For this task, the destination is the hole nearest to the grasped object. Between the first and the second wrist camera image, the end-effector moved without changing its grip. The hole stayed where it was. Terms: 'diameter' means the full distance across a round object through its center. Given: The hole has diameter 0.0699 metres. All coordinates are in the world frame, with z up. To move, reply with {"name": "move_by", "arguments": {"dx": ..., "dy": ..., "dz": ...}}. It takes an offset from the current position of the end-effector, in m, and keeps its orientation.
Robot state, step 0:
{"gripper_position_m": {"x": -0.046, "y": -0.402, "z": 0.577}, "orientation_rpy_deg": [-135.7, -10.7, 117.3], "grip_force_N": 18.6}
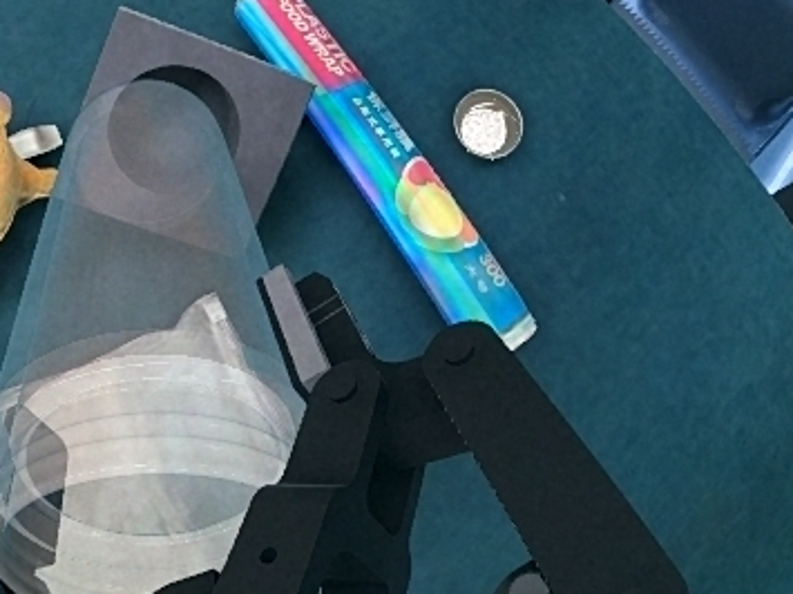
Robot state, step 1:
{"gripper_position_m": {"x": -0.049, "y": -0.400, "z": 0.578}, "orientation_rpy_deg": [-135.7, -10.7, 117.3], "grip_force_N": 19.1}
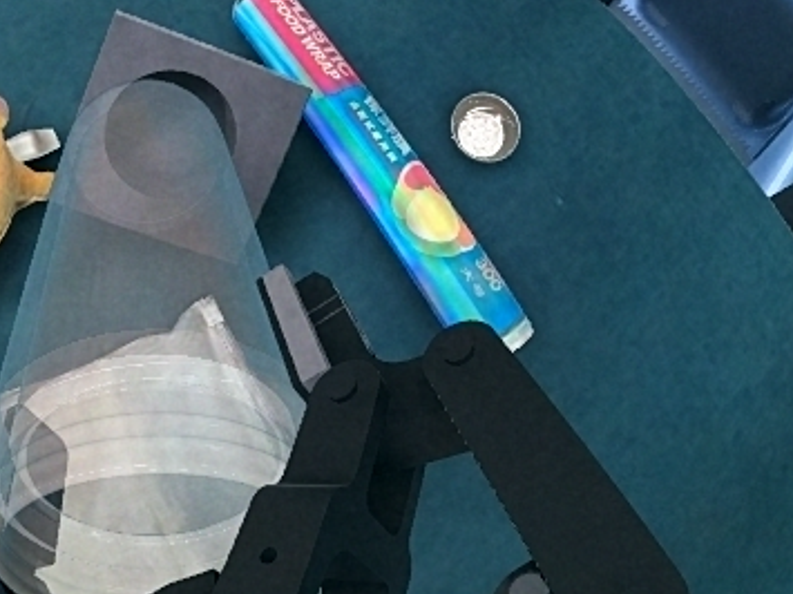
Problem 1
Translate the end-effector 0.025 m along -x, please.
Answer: {"name": "move_by", "arguments": {"dx": -0.025, "dy": 0.000, "dz": 0.000}}
